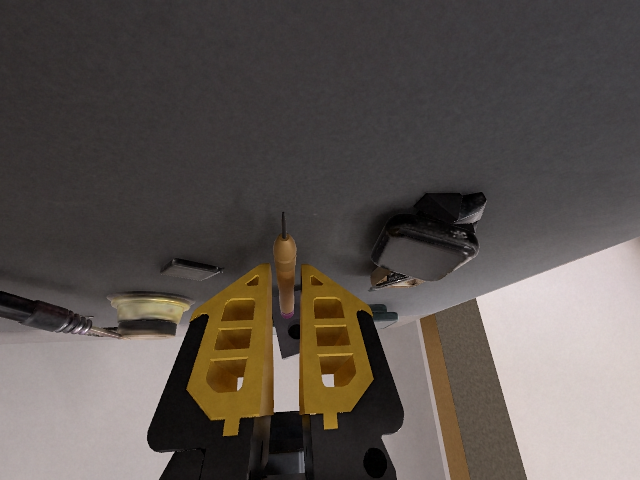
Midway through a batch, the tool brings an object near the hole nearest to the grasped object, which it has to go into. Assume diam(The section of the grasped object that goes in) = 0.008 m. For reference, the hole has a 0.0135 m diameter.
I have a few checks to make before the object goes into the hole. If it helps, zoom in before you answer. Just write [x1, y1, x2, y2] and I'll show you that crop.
[250, 260, 350, 360]
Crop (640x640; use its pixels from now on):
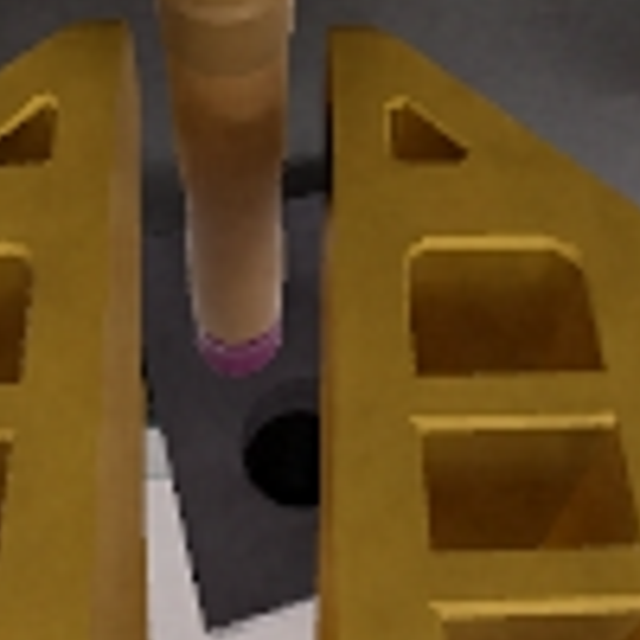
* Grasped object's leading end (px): (238, 335)
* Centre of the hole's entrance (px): (303, 442)
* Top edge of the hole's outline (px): (305, 378)
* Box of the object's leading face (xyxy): [196, 295, 280, 376]
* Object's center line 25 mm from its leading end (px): (234, 237)
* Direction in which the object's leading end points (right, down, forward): [-0.09, 0.54, 0.83]
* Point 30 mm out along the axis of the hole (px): (309, 404)
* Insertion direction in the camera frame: [-0.10, 0.41, 0.91]
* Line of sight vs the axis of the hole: 7°
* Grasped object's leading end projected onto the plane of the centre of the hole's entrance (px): (242, 383)
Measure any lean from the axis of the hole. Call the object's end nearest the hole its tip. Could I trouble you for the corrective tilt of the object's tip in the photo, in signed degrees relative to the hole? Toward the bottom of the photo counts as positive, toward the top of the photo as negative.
-9°
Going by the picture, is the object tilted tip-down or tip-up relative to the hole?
tip-down
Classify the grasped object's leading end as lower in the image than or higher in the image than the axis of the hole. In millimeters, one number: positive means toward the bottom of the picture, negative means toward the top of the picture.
-6
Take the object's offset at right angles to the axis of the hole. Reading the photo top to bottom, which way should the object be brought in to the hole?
Toward the bottom
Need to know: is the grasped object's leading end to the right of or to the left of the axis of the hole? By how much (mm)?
7 mm left
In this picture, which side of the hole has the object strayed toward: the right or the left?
It has strayed toward the left.
